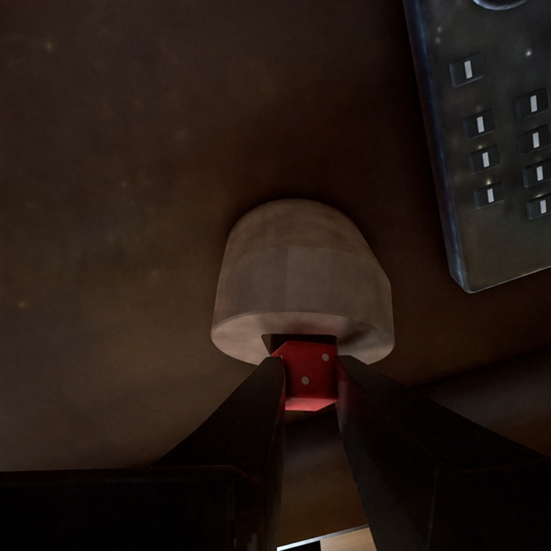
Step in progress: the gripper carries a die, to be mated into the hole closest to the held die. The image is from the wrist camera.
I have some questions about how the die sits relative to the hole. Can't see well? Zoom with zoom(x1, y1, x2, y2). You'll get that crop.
zoom(250, 300, 380, 430)
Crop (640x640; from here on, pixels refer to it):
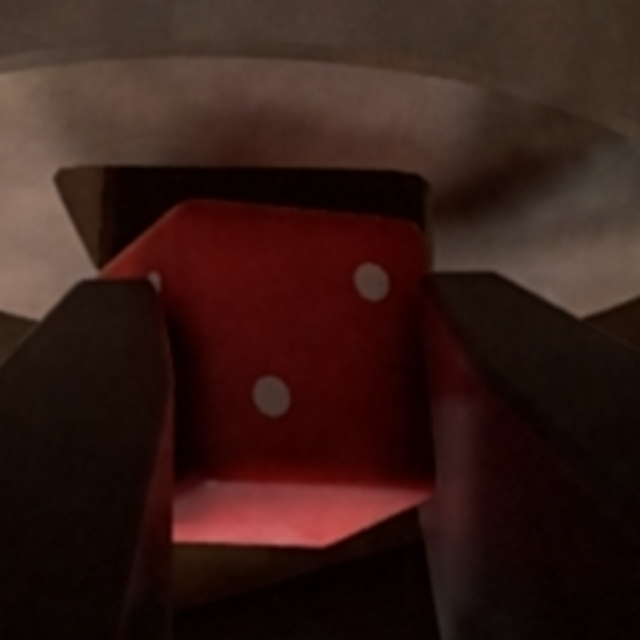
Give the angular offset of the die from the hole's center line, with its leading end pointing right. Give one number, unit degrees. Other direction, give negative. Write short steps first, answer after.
Leading end at (251,244)
10 mm back along its center line: (265,435)
If it were straight, that would be at (244,436)
The difference has a component of 21.4 px right
At about 20.01 px/mm, that's 21.4 / 20.01 = 1.1 mm
Its back end leans asin(1.1 / 10) = 6° that way, so its leading end points left
Answer: -6
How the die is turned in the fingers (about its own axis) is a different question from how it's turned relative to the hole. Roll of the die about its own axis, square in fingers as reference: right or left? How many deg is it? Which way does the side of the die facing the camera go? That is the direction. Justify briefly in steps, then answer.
Across its leading end, its midline runs from (126,232) to (370,254)
Square in the fingers, that would run from (117,248) to (384,239)
So it's rolled about 20° right
Answer: 20° right
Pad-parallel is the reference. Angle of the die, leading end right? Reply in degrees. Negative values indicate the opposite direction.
-1
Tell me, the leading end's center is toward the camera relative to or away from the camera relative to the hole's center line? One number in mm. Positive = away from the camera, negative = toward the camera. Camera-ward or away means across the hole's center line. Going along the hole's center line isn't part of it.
-0.4
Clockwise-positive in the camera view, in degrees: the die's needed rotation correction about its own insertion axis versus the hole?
-29°
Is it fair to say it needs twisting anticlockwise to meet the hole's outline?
Yes
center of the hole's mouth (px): (251,229)
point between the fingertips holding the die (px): (257,376)
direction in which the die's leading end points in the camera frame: [-0.04, -0.87, 0.48]
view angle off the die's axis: 71°
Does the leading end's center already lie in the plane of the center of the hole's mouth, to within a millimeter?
yes
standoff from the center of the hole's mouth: 0.9 mm
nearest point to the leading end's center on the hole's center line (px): (251,246)
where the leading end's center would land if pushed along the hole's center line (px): (251,227)
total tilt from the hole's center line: 6°
